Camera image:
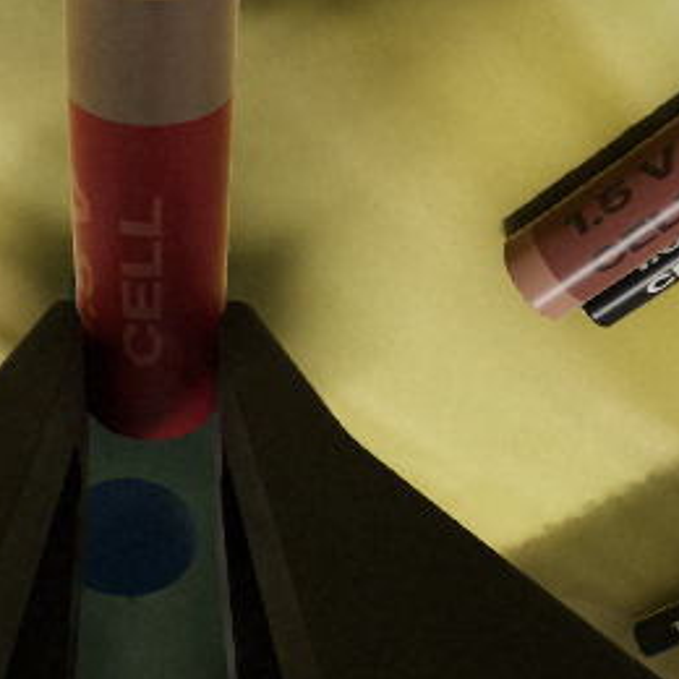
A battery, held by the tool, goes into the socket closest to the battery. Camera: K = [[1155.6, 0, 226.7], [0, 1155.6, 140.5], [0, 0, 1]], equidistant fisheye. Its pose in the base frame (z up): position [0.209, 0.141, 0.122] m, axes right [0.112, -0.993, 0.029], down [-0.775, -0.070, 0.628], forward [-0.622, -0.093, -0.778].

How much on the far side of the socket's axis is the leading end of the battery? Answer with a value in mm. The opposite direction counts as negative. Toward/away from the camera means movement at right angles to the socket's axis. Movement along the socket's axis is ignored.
2
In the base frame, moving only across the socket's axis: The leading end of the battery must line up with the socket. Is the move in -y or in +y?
+y
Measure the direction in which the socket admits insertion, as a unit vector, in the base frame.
[-1.00, -0.07, 0.00]
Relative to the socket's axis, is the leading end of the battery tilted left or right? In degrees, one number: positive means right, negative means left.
0
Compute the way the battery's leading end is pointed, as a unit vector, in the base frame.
[-0.99, -0.07, 0.10]
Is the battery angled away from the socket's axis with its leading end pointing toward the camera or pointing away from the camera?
Toward
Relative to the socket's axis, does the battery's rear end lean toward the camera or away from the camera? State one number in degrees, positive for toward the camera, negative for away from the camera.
-6
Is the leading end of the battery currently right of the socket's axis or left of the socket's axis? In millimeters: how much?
3 mm right
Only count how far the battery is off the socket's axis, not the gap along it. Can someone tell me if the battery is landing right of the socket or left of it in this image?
It's landing right of it.
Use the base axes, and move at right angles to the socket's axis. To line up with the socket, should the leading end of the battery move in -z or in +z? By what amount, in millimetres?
2 mm +z
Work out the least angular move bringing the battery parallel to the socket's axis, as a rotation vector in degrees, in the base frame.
[0, -6, 0]
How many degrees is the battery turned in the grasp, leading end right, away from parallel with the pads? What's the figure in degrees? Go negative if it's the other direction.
0
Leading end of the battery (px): (151, 401)
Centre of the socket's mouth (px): (127, 535)
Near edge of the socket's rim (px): (128, 597)
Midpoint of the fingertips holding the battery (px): (151, 346)
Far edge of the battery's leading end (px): (150, 355)
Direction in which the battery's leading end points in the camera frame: [-0.04, 0.84, 0.55]
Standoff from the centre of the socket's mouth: 24 mm
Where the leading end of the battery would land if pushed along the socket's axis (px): (152, 521)
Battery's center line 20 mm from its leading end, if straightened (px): (151, 267)
